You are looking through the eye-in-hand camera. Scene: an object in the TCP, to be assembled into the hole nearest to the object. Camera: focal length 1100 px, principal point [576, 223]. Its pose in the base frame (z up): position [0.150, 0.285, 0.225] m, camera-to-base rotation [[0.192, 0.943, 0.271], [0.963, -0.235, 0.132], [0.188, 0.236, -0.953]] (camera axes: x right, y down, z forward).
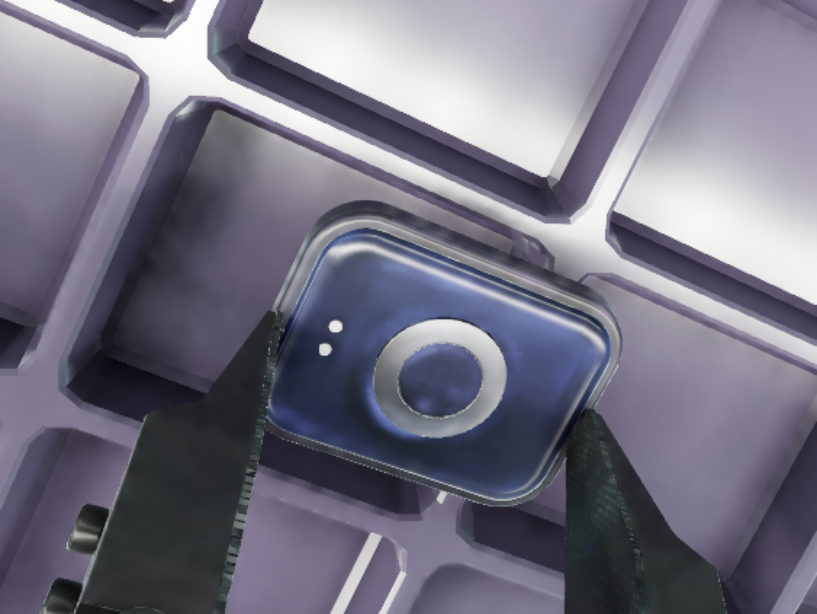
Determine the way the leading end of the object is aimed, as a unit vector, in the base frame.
[-0.12, 0.03, -0.99]
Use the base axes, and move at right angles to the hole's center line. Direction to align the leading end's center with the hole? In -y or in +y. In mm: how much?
19.0 mm -y
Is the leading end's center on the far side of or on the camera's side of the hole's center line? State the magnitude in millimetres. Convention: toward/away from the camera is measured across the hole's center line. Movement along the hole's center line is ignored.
0.5 mm to the camera's side
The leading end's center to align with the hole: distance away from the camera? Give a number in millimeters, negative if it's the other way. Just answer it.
0.5
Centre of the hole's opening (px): [314, 322]
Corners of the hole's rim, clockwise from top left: [185, 83], [565, 254], [426, 529], [47, 394]
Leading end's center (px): [435, 347]
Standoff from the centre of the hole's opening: 17.0 mm
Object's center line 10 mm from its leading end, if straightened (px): [440, 370]
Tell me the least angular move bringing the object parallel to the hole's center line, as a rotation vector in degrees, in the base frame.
[-1, -7, 0]
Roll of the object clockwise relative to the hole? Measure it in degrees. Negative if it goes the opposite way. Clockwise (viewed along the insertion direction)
-1
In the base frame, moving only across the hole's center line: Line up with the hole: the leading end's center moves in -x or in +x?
-x
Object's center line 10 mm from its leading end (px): [440, 378]
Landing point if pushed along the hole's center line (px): [429, 313]
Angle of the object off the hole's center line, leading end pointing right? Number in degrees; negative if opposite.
0
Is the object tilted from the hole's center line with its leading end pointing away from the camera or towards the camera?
Towards
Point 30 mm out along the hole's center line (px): [305, 389]
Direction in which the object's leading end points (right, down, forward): [-0.18, -0.35, 0.92]
